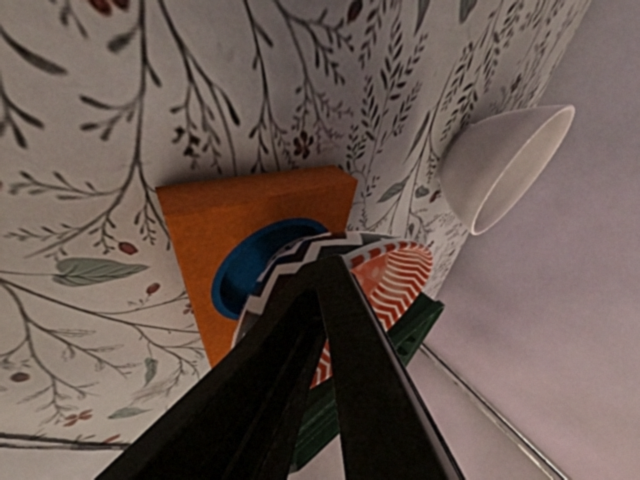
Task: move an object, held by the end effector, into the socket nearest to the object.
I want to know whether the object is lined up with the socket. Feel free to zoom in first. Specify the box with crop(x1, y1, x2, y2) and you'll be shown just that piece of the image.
crop(110, 100, 380, 370)
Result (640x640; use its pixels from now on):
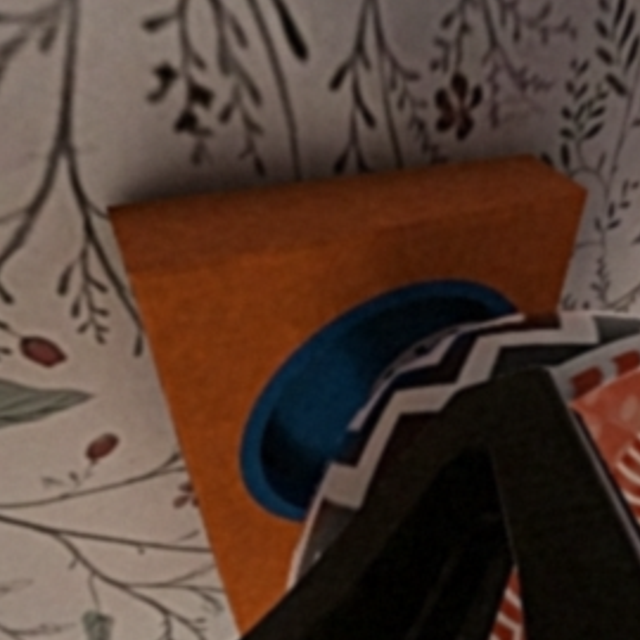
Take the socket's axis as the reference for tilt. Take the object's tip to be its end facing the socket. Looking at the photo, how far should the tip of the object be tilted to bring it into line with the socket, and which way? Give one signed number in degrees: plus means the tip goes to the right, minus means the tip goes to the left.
-3°
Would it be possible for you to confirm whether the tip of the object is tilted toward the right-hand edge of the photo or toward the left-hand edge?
It is tilted toward the right-hand edge.
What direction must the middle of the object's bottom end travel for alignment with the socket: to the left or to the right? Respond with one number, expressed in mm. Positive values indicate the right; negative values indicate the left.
-12
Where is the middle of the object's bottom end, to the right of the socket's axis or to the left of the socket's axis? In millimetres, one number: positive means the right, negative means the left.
12
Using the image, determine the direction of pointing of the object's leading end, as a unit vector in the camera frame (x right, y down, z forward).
[-0.53, -0.61, 0.59]
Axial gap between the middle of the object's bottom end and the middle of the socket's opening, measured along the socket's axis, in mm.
3 mm
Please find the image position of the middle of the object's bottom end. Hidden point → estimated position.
(445, 393)
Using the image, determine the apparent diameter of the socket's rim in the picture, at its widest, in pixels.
287 px
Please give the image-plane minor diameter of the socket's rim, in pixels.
168 px
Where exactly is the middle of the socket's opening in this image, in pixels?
(402, 412)
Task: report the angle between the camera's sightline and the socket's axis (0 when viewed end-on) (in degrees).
54 degrees
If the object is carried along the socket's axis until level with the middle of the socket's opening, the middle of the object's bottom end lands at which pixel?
(439, 385)
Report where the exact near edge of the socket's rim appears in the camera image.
(337, 335)
